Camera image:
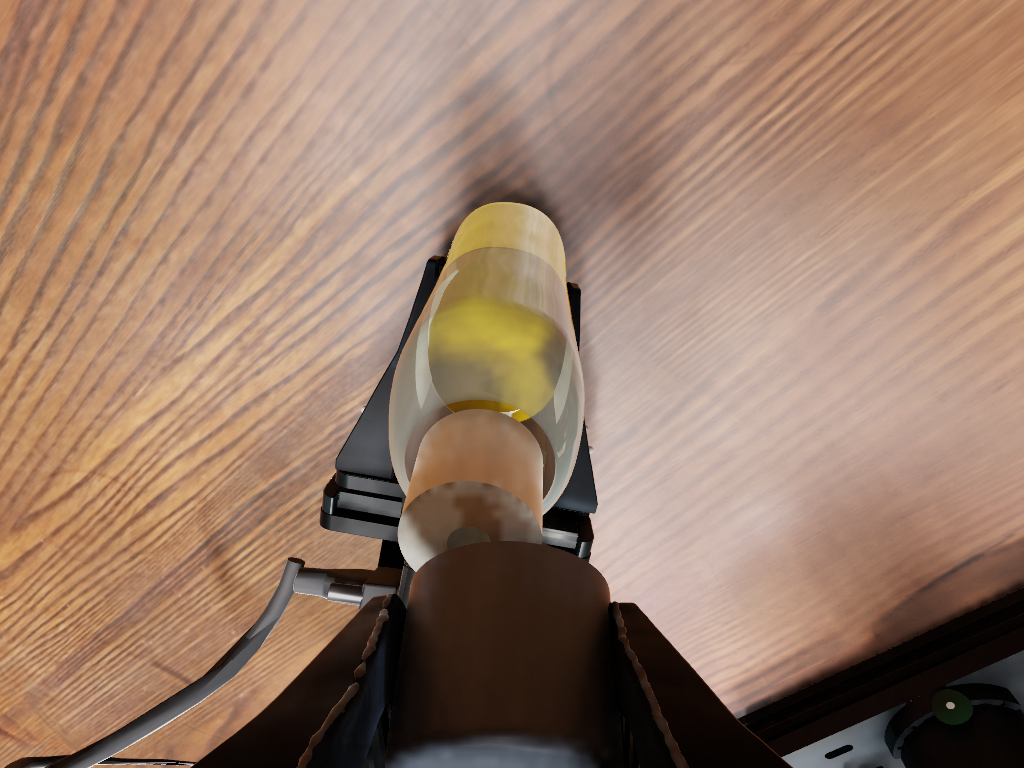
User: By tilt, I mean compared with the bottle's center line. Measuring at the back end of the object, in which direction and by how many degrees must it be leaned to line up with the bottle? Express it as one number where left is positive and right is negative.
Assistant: +2°
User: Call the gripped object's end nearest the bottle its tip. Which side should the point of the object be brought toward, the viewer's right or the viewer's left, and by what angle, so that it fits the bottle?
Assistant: The viewer's right, 2°
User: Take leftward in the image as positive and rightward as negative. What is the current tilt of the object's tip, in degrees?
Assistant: 2°
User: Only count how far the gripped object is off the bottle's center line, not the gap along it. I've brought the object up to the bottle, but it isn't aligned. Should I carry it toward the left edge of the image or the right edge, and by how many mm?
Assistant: The left edge, 8 mm
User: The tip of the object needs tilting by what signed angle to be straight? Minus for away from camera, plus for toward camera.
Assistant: -15°
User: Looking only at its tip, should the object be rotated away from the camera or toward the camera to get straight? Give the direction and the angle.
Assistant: Away from the camera, 15°
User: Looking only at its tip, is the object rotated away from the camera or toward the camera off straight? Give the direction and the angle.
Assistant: Toward the camera, 15°
